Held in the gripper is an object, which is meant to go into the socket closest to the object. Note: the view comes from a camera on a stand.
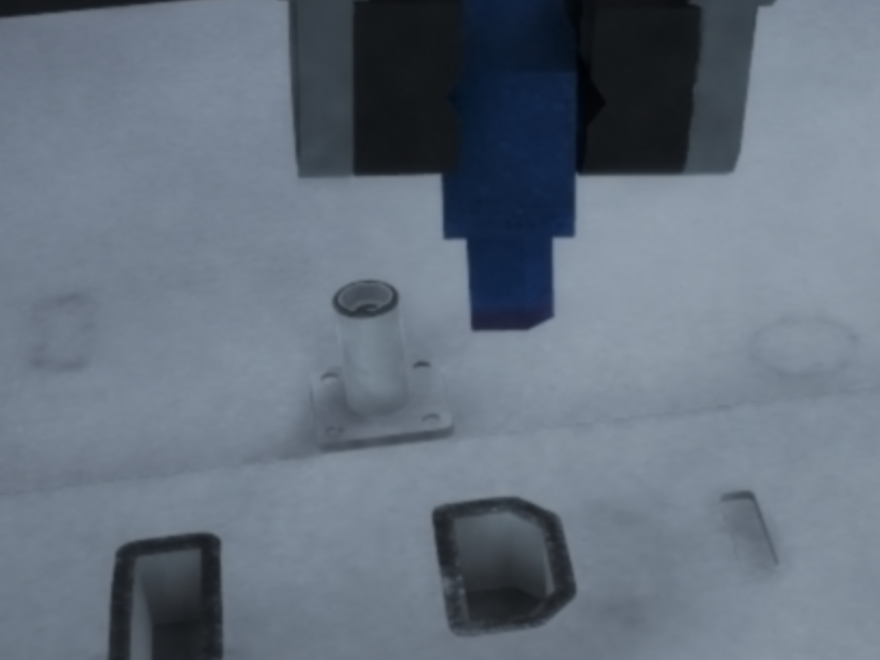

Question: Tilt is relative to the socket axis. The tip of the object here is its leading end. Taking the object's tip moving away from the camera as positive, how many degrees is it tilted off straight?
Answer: -2°
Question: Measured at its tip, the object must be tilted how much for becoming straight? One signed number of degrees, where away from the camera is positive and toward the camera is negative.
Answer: +2°
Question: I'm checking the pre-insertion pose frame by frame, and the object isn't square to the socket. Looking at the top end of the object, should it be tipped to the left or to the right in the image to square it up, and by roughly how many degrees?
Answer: To the left, about 2°
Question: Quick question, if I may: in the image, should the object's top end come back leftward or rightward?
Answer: It should come back 2° leftward.
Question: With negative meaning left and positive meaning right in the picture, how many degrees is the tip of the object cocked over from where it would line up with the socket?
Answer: -2°
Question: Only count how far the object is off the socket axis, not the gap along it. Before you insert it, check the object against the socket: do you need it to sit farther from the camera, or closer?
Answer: Closer
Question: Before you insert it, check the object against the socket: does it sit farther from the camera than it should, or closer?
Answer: Farther
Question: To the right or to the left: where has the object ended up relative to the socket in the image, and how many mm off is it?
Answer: To the right, 3.4 mm
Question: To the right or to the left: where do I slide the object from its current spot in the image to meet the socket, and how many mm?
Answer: To the left, 3.4 mm
